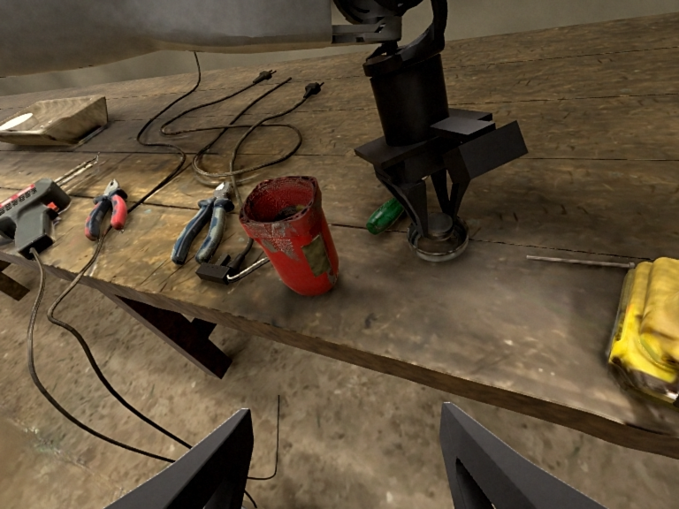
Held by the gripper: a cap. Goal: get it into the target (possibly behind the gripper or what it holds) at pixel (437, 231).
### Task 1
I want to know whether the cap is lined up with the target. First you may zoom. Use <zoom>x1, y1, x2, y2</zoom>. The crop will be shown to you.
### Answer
<zoom>380, 180, 490, 290</zoom>
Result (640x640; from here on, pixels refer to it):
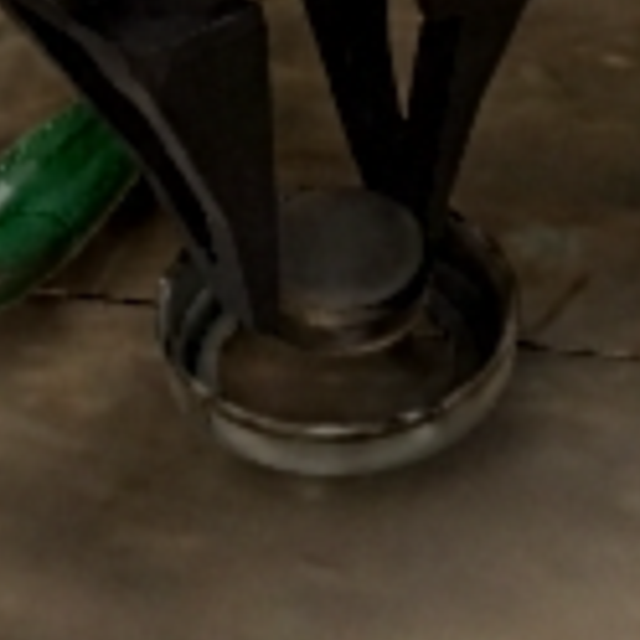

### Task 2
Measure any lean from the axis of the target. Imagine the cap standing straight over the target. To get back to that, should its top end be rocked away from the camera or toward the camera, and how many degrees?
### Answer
Away from the camera, 6 degrees.

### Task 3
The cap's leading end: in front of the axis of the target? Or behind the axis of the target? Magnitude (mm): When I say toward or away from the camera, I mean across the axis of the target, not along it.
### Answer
Behind, 1.1 mm

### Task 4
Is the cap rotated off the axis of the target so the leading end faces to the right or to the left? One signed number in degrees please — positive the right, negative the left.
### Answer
-3

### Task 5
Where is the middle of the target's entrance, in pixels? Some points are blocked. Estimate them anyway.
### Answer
(333, 301)

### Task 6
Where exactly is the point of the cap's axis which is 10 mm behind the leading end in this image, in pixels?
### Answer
(337, 249)

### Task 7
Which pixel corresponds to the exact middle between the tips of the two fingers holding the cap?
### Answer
(330, 279)

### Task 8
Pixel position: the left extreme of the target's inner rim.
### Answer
(165, 308)

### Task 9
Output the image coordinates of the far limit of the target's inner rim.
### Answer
(331, 190)

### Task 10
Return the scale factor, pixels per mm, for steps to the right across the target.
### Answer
5.8

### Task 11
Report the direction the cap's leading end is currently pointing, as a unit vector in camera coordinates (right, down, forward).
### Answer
[0.20, 0.58, 0.79]

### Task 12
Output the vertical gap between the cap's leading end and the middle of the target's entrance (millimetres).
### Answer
2.6 mm

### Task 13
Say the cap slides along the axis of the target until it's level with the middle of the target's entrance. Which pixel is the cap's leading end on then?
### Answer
(335, 297)
